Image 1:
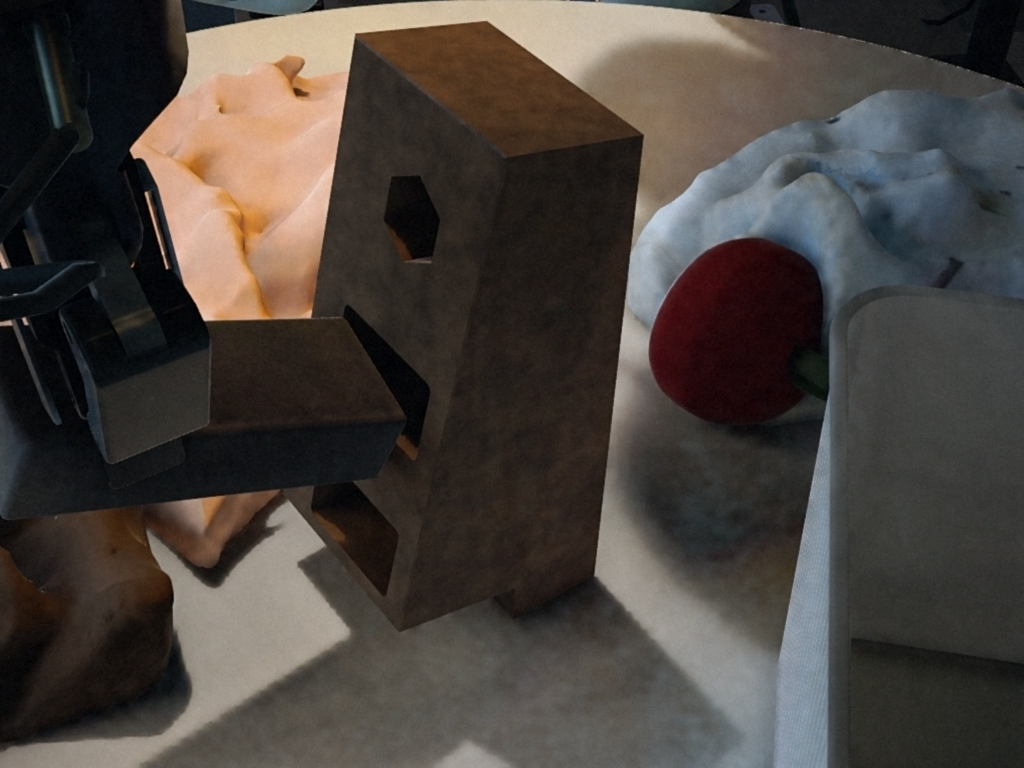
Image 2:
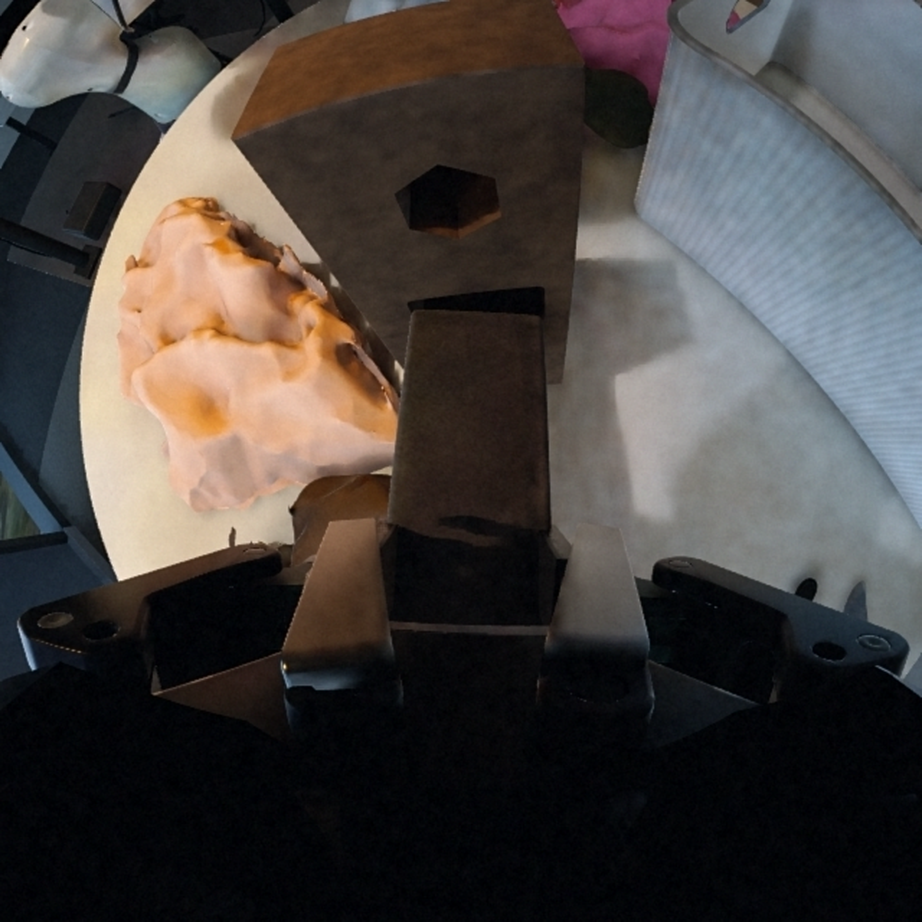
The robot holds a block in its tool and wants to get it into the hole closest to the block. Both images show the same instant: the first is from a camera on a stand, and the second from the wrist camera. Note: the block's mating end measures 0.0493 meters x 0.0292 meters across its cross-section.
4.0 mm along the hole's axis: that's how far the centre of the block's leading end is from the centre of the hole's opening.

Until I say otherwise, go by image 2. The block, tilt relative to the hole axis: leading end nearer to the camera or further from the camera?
further
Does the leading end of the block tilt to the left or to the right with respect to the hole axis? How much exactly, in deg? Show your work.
Leading end at (476, 331)
50 mm back along its center line: (471, 447)
If it were straight, that would be at (482, 454)
The difference has a component of 10.4 px to the left
At about 2.82 px/mm, that's 10.4 / 2.82 = 3.7 mm
Its back end leans asin(3.7 / 50) = 4° that way, so its leading end points to the right
Final answer: right, 4°
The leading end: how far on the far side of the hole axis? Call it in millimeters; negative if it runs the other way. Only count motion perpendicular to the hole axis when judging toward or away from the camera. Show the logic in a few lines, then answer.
Image 2: leading end at (476, 331), hole at (479, 313)
Image 1: leading end at (362, 397), hole at (380, 381)
Let g be the gap along the axis, d the offset away from image 2's camera, and s the offset to the right in image 2
s ≈ -1.7 mm
In image 2 it looks 7.2 mm out along the axis: 0.86 g + 0.51 d = 7.2
In image 1 it looks 3.7 mm across the axis (down is positive): 0.66 d + 0.75 s = 3.7
Solving: g = 3.9 mm, d = 7.5 mm
Final answer: +7.5
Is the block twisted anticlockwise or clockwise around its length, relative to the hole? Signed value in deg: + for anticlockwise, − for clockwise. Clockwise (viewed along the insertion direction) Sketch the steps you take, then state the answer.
Across its leading end, its midline runs from (415, 329) to (537, 335)
Matched to the hole, that would run from (417, 335) to (537, 329)
So it's rolled about 10° clockwise
Final answer: -10
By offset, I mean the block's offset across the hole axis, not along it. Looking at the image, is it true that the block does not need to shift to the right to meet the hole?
No
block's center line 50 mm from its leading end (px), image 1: (227, 406)
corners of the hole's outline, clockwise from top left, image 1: (345, 301), (431, 387), (415, 463), (333, 375)
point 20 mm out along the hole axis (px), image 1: (327, 394)
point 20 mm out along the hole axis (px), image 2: (482, 359)
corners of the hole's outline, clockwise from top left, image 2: (405, 301), (545, 285), (545, 326), (425, 338)
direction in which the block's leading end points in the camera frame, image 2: [0.05, -0.93, 0.36]
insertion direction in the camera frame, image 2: [-0.04, -0.98, 0.21]
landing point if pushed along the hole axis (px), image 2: (475, 323)
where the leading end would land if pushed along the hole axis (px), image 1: (372, 394)
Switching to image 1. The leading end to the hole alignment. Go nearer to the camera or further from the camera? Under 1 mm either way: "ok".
nearer
